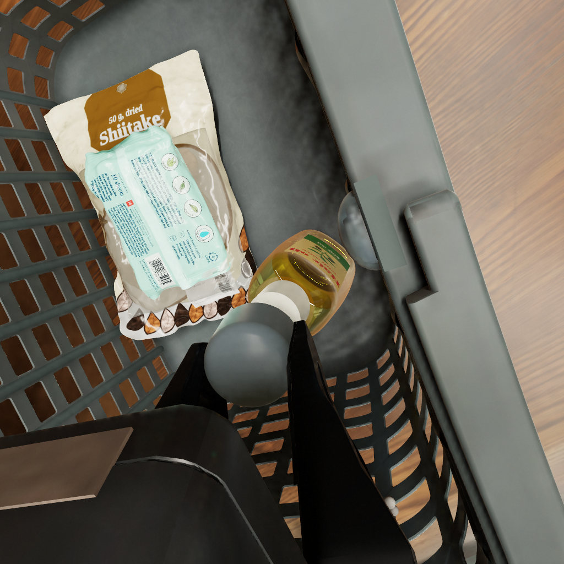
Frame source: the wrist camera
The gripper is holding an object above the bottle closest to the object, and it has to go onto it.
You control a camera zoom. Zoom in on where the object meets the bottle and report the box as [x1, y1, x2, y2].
[190, 250, 350, 410]
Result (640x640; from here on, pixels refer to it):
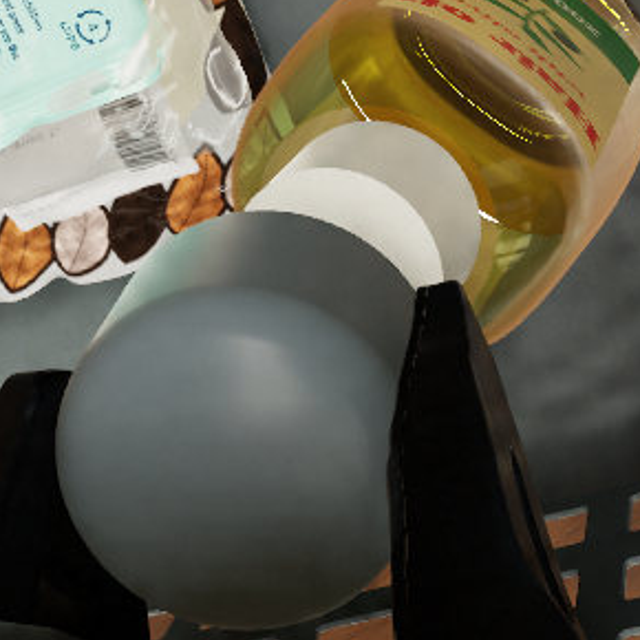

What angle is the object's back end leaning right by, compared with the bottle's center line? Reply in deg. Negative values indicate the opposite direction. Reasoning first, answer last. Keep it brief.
Leading end at (273, 368)
20 mm back along its center line: (236, 462)
If it were straight, that would be at (203, 455)
The difference has a component of 32.3 px right
At about 10.68 px/mm, that's 32.3 / 10.68 = 3.0 mm
Its back end leans asin(3.0 / 20) = 9° that way, so its leading end points left
Answer: +9

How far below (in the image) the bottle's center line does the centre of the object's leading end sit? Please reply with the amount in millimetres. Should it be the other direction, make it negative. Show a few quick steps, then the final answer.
Leading end at (273, 368), bottle at (330, 278)
Gap along the axis ≈ 33.3 mm
Pushed straight on, it lands at (359, 262)
Its miss has a component of 19.4 px toward the top of the picture
Scale that way ≈ 7.73 px/mm
Offset = 19.4 / 7.73 = 2.5 mm
Answer: -2.5

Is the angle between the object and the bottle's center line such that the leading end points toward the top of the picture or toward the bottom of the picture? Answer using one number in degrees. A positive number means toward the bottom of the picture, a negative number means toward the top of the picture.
-1

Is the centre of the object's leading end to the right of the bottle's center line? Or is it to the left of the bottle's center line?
Right

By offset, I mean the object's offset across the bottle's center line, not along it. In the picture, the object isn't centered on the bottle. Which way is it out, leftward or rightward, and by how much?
Rightward, 3.7 mm

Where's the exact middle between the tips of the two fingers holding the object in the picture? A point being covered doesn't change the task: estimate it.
(248, 363)

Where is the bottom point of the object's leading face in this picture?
(276, 518)

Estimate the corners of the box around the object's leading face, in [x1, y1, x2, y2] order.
[109, 210, 440, 518]

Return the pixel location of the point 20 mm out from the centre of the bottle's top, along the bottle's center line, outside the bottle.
(279, 339)

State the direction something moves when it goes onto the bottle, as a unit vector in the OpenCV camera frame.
[0.26, -0.24, 0.94]

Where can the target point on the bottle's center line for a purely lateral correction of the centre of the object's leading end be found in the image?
(239, 387)
